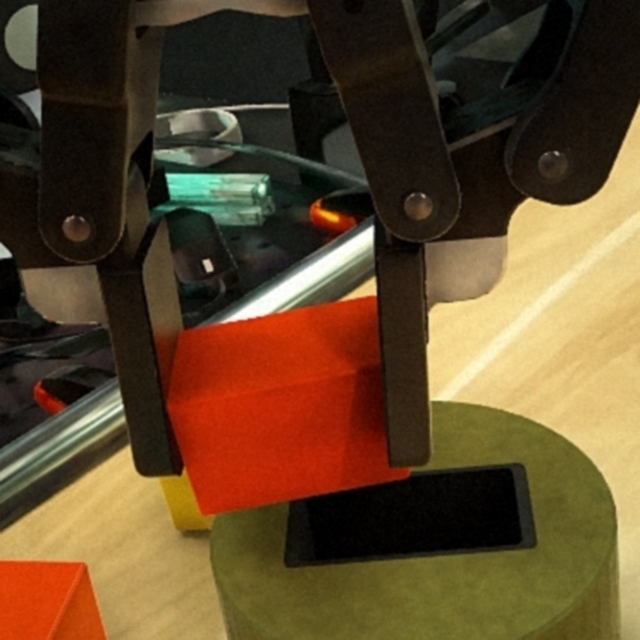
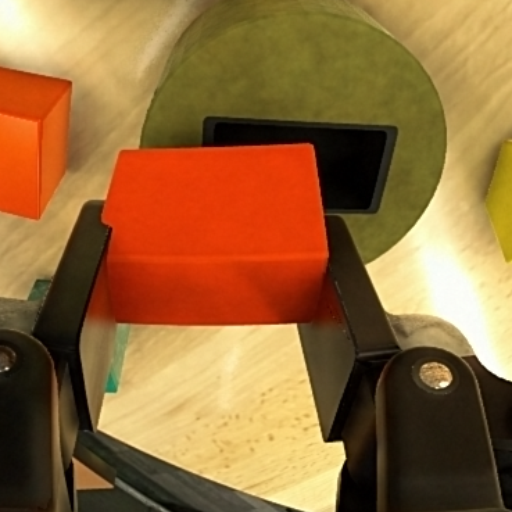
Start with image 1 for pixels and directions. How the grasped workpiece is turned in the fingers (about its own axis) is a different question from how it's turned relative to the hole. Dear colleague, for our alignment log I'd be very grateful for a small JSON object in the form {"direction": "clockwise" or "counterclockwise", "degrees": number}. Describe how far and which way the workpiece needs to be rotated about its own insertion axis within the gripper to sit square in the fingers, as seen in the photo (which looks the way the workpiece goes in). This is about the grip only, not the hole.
{"direction": "clockwise", "degrees": 8.6}

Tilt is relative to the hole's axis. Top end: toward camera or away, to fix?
away

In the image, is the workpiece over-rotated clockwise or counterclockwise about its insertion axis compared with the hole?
counterclockwise

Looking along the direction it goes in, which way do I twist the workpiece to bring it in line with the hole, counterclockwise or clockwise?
Twist it 7.2° clockwise.

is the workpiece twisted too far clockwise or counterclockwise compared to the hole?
counterclockwise

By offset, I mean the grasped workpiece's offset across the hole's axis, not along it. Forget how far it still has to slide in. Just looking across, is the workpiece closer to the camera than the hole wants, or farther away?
farther away

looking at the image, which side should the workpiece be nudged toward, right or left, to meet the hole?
right

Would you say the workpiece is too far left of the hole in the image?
Yes

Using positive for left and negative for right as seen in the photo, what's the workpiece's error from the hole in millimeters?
+17.3 mm
